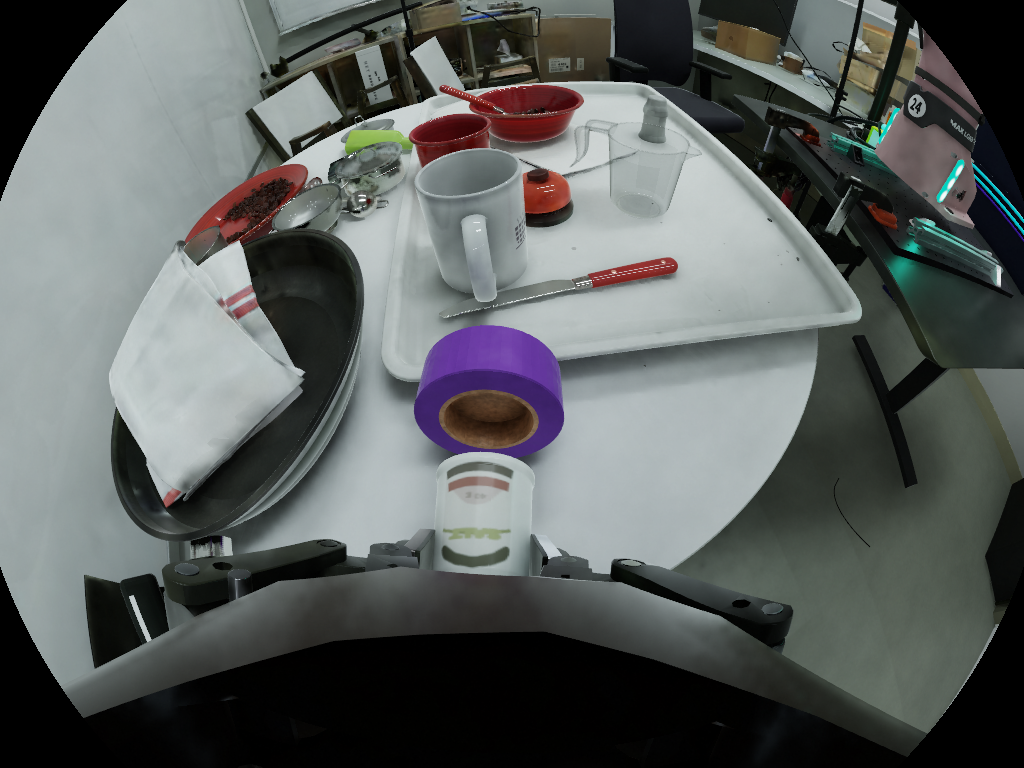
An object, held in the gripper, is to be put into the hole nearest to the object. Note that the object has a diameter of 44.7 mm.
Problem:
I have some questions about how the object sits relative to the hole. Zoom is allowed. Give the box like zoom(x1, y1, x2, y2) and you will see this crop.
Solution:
zoom(330, 250, 630, 550)
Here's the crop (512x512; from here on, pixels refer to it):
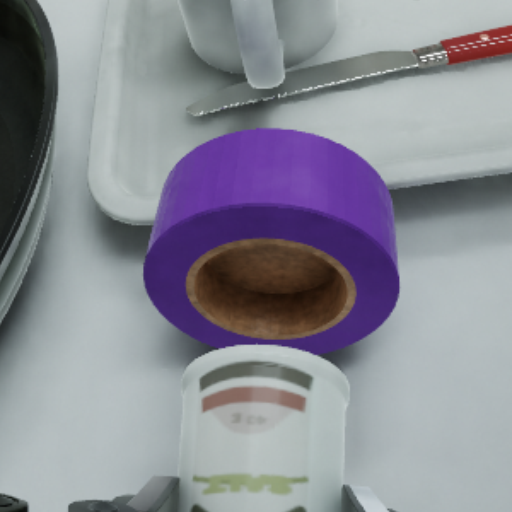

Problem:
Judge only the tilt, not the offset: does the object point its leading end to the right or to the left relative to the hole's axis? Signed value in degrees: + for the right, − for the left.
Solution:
0

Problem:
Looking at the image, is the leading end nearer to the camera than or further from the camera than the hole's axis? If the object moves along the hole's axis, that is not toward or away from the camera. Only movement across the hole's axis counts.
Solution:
nearer

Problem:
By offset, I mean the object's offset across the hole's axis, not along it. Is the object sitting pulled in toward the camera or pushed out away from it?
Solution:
Pulled in toward the camera, 10.1 mm.
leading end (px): (265, 387)
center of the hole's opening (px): (270, 294)
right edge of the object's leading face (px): (348, 391)
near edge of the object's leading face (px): (268, 342)
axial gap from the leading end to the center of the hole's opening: 38.0 mm
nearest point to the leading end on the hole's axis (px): (262, 403)
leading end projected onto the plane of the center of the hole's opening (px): (273, 274)
